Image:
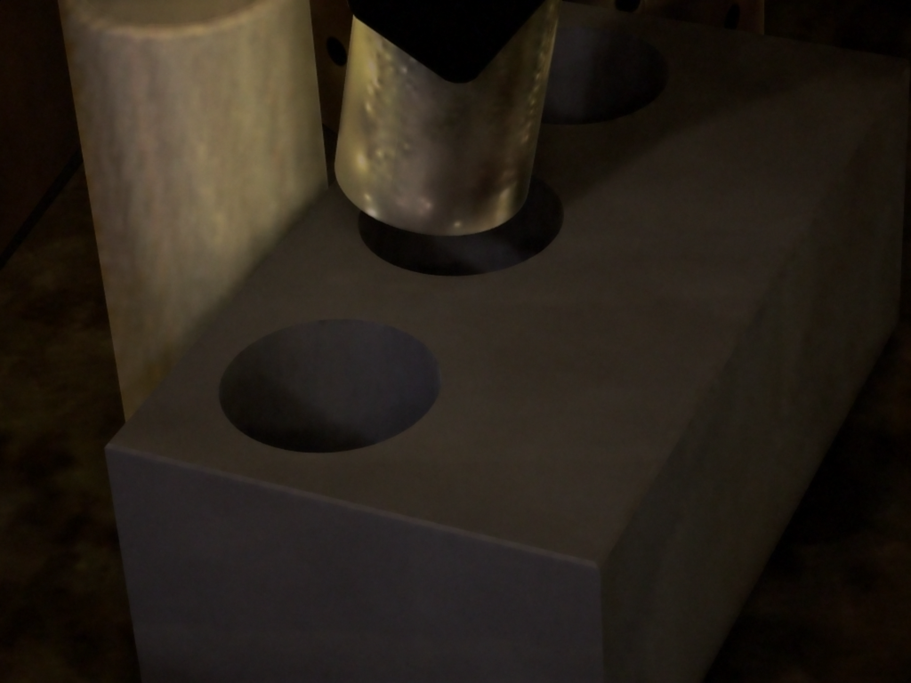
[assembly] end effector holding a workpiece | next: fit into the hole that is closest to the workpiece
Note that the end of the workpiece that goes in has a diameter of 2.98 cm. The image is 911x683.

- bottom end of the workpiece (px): (431,180)
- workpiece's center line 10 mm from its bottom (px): (439,125)
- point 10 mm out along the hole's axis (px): (457,162)
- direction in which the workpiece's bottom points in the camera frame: [-0.13, 0.78, 0.61]
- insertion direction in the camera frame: [0.05, 0.81, 0.58]
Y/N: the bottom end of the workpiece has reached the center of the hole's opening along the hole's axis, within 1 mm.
no
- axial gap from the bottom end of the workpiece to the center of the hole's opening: 7 mm
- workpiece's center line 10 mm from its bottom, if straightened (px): (427,123)
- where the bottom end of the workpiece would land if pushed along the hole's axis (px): (433,218)
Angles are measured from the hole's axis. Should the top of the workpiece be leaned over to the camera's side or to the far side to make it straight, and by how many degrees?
To the far side, 3 degrees.
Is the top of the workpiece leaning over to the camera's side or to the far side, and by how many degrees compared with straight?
To the camera's side, 3 degrees.
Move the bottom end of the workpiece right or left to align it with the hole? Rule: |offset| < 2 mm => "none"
right
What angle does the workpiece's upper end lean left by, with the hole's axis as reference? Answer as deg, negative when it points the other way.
-10
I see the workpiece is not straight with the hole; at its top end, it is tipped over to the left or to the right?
It is tipped to the right.
